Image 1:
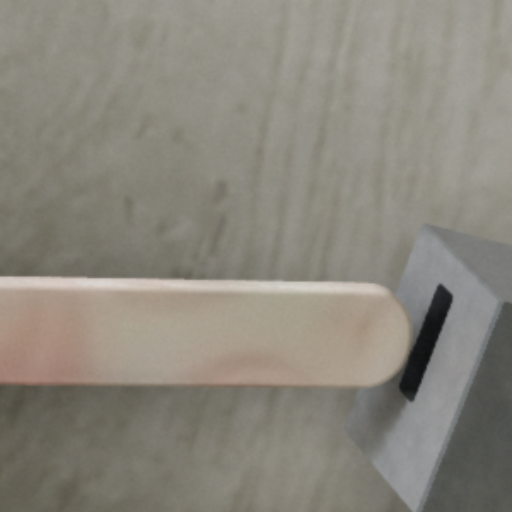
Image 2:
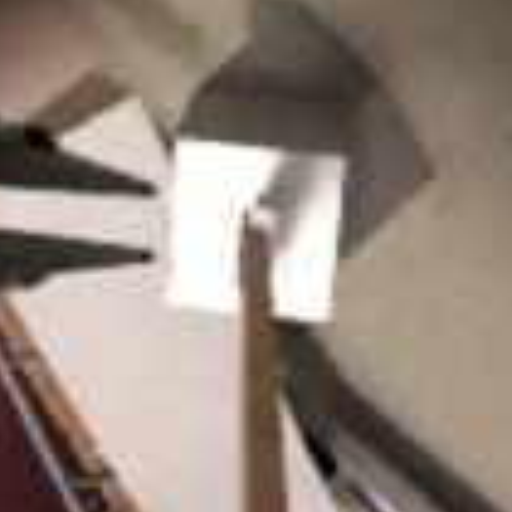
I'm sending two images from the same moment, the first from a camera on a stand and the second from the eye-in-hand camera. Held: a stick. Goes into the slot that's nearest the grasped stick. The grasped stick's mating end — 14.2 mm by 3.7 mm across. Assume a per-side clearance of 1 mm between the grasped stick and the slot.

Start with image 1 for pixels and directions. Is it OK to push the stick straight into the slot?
Not yet. Tilt the stick's rear end 12° up in the image and 10° towards the camera, pivoting on its leading end. Then guide it straight in.
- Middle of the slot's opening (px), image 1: (425, 342)
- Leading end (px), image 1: (409, 336)
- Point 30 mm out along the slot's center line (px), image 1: (229, 295)
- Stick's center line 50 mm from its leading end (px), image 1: (46, 331)
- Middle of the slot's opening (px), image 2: (255, 251)
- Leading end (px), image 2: (253, 260)
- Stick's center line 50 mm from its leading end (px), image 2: (256, 342)
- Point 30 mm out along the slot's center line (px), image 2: (233, 339)
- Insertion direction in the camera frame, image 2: [0.07, -0.41, 0.91]
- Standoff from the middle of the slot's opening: 2.7 mm
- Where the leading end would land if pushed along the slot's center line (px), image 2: (255, 253)
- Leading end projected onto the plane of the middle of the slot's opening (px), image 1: (426, 340)
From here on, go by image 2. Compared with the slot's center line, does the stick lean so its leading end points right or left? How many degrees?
Left, 4°
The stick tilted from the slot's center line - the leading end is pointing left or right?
Left
